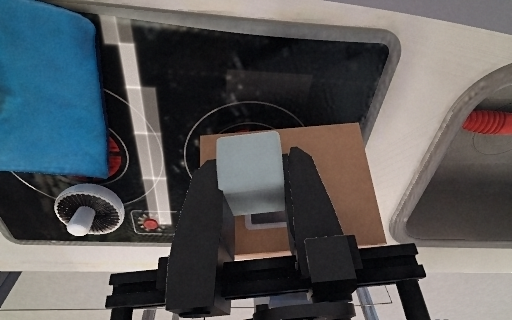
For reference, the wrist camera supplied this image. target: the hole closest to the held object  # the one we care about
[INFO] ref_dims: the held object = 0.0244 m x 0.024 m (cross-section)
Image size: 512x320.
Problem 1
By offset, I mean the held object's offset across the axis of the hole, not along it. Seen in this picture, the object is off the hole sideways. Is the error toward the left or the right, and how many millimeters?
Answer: Toward the left, 9.2 mm

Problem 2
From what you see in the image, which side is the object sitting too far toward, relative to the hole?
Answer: The left

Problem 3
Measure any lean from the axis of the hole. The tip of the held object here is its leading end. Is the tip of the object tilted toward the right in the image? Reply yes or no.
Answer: yes

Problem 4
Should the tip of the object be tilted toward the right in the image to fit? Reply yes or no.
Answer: no

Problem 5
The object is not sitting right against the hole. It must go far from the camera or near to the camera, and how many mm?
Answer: Far from the camera, by 4.2 mm.

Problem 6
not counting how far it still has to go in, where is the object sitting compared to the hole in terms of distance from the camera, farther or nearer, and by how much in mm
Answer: nearer, 4.2 mm

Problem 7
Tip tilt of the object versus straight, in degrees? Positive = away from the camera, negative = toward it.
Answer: -7.9°
